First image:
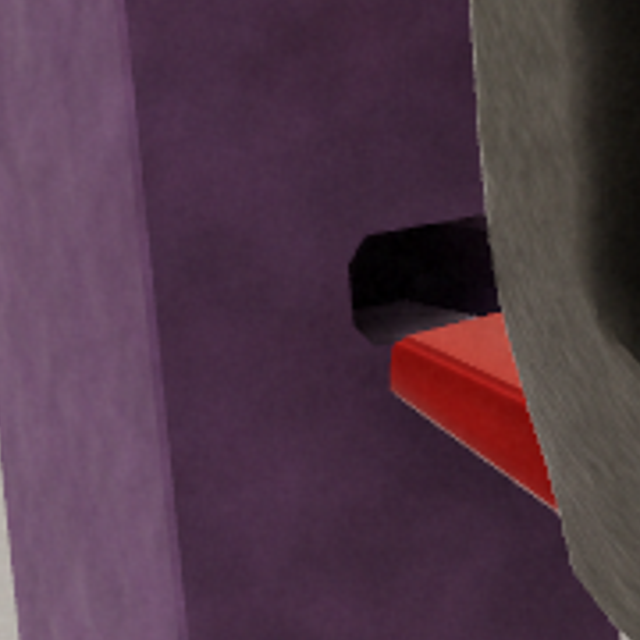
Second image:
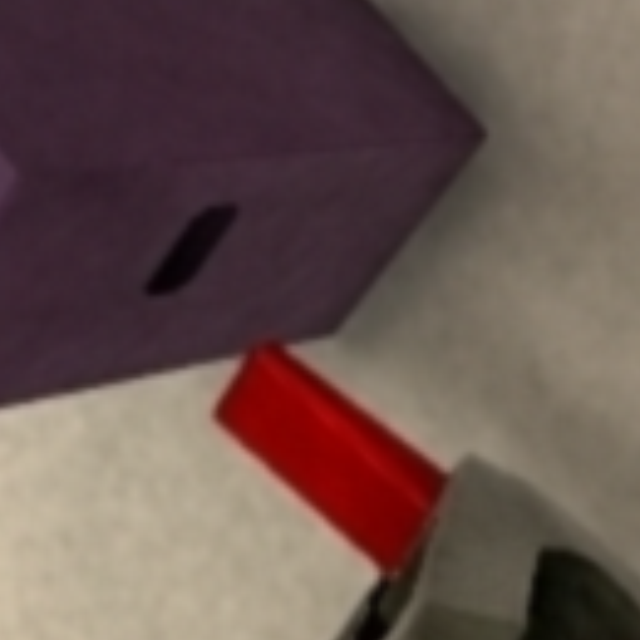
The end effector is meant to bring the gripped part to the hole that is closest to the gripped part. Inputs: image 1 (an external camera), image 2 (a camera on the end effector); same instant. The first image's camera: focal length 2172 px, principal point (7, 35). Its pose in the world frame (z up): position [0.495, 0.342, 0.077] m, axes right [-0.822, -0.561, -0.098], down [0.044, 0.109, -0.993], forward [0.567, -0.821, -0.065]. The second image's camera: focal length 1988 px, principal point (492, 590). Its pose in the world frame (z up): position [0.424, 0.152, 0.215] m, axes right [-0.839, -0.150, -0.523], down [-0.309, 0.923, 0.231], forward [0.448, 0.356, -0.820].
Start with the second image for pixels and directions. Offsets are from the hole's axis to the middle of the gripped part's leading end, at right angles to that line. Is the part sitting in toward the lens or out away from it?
out

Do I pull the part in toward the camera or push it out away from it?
Pull it in toward the camera, 5.5 mm.

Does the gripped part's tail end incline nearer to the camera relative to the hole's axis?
no

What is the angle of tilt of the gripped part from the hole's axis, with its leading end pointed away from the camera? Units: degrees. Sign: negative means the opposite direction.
-9

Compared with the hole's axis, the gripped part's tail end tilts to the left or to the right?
right

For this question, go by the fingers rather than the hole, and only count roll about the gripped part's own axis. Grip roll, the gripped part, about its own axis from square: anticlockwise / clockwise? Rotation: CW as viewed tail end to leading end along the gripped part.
anticlockwise
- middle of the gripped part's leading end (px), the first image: (451, 346)
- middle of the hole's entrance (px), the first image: (432, 279)
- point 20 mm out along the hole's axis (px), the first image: (615, 318)
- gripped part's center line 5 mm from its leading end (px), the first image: (501, 375)
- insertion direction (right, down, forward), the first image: [-0.40, -0.02, 0.92]
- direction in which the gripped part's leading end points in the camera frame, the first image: [-0.47, -0.24, 0.85]
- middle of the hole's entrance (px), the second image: (191, 250)
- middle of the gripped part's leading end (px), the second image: (236, 375)
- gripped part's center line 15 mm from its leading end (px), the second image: (341, 462)
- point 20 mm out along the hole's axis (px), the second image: (304, 386)
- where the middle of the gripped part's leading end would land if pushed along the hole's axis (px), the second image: (169, 295)
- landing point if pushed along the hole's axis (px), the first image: (349, 320)
